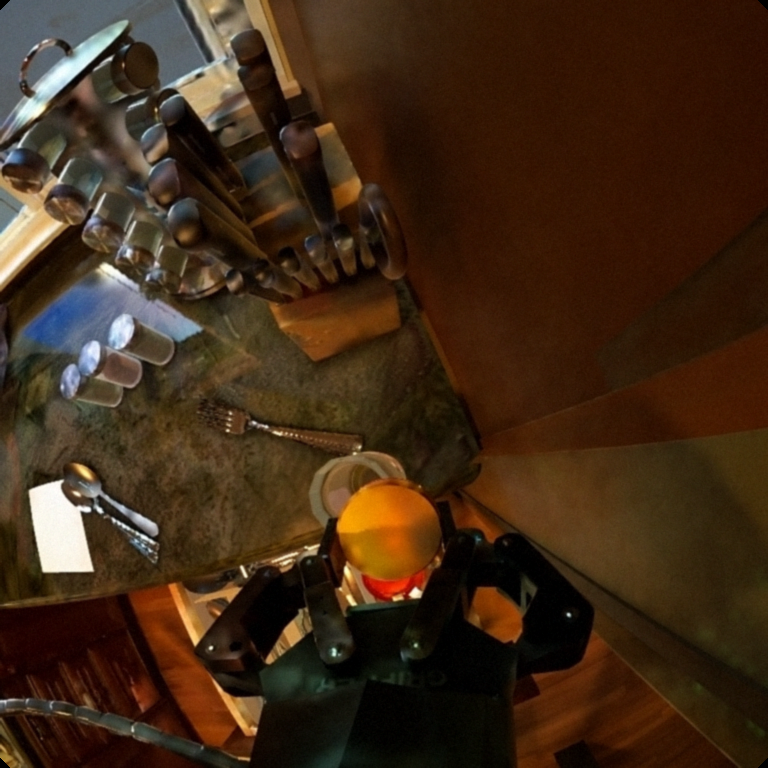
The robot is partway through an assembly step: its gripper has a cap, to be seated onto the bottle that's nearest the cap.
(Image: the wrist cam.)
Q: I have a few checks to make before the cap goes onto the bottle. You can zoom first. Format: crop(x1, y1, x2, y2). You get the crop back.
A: crop(200, 350, 520, 670)
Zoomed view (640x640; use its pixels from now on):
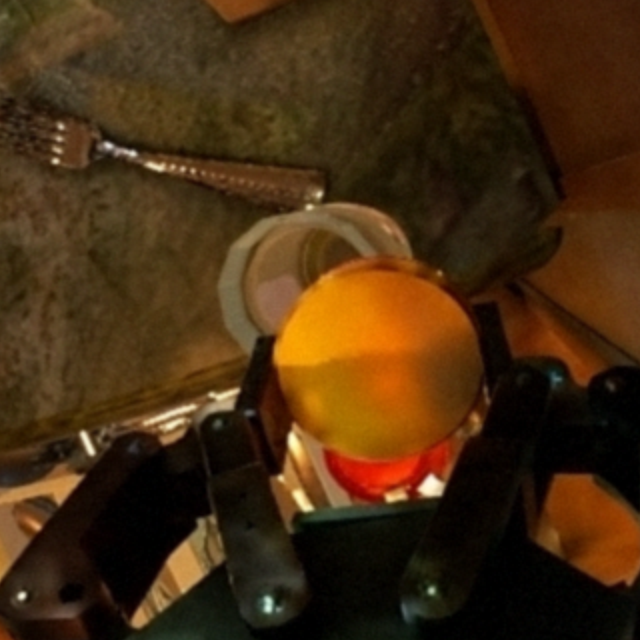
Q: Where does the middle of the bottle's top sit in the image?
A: (298, 294)
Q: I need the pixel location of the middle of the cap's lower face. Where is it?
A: (382, 348)
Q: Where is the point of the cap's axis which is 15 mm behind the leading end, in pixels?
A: (379, 360)
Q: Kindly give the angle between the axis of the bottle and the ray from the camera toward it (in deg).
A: 12
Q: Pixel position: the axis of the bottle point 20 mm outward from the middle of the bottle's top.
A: (284, 301)
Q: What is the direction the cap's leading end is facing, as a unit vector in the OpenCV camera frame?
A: [0.08, 0.16, 0.98]
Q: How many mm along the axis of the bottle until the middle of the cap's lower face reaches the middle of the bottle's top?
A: Can't tell exactly when looking along the axis: probably 1 to 23 mm. A look from the side would help.
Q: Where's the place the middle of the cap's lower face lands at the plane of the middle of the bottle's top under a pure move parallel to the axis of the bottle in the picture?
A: (384, 344)
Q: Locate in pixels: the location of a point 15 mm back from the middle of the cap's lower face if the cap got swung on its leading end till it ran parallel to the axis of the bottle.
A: (379, 358)
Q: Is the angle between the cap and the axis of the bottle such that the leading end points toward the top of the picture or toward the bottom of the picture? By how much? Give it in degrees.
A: 2° up
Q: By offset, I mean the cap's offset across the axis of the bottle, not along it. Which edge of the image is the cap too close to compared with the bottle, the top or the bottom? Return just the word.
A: bottom
